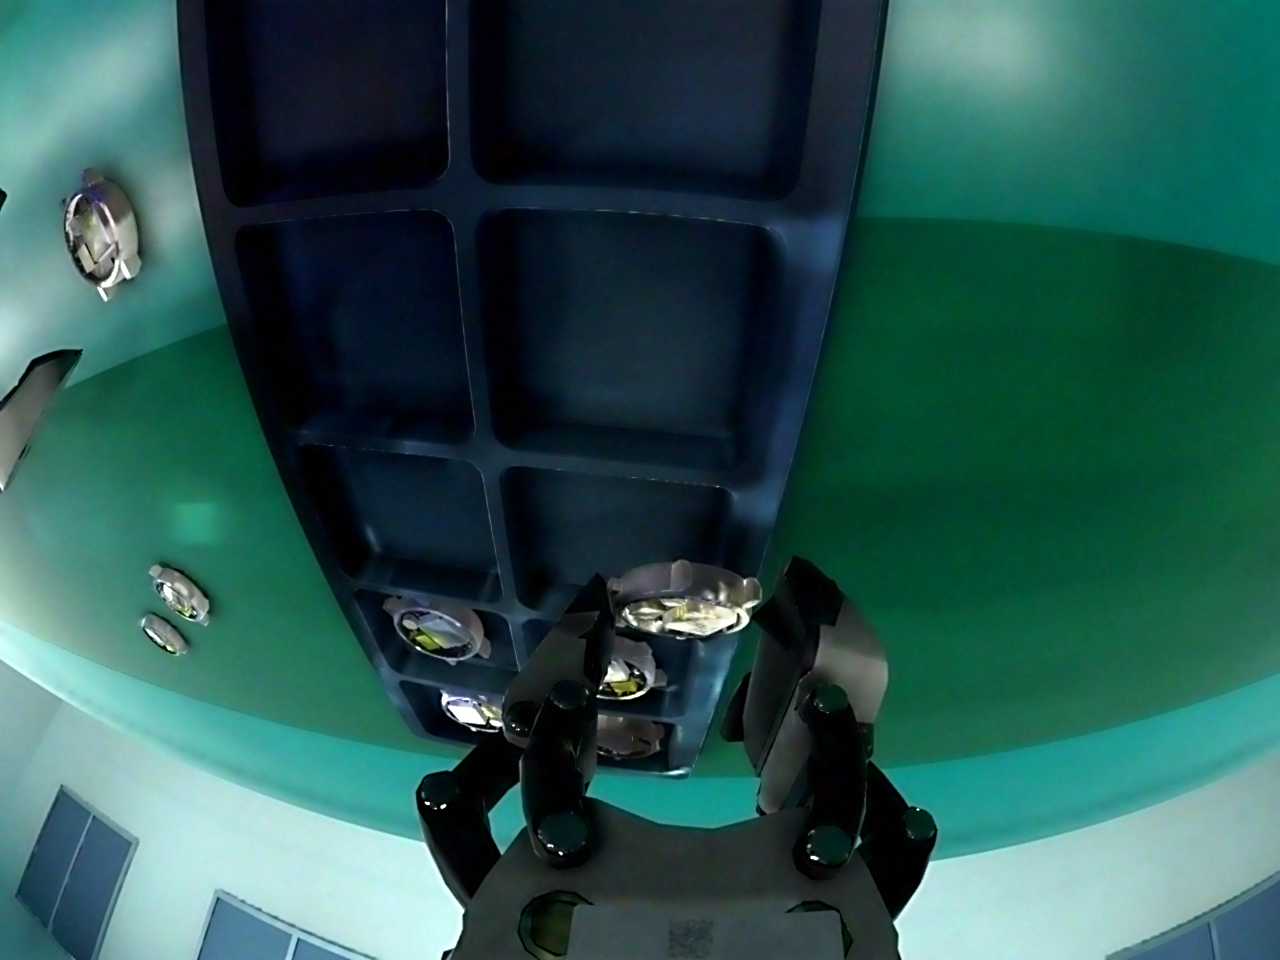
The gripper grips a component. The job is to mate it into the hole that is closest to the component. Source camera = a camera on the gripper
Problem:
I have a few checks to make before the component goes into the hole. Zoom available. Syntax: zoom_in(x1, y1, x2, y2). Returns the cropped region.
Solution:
zoom_in(390, 300, 1030, 940)
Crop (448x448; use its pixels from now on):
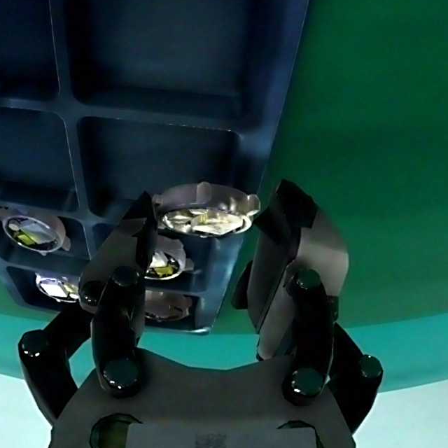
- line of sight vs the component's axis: 68 degrees
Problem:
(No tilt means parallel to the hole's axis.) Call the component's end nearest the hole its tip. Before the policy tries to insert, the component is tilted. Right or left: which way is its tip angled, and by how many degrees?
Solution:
Left, 2 degrees
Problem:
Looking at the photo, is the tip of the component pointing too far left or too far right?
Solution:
It's pointing too far left.
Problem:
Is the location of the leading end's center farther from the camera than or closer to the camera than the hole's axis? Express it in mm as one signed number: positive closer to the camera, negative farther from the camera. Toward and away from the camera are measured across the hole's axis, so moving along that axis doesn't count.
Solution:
+3.2
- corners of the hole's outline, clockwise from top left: (75, 114), (245, 132), (221, 231), (90, 215)
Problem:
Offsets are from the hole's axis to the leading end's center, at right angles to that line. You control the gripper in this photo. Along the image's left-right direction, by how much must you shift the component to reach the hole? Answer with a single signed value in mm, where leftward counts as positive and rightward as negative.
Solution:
+20.6 mm
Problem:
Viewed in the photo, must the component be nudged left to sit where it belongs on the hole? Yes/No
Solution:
Yes
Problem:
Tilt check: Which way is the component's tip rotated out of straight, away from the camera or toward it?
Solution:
The tip is rotated 18° toward the camera.
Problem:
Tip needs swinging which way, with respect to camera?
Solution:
Away from the camera.
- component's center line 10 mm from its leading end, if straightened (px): (204, 220)
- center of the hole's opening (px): (156, 180)
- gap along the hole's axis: 9.8 mm
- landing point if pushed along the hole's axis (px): (207, 181)
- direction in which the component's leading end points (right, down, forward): [0.09, -0.85, 0.53]
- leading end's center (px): (206, 199)
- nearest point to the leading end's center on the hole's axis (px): (153, 198)
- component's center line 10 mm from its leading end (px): (204, 223)
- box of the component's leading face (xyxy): [160, 181, 251, 215]
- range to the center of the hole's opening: 16.7 cm
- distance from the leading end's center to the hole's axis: 20.9 mm
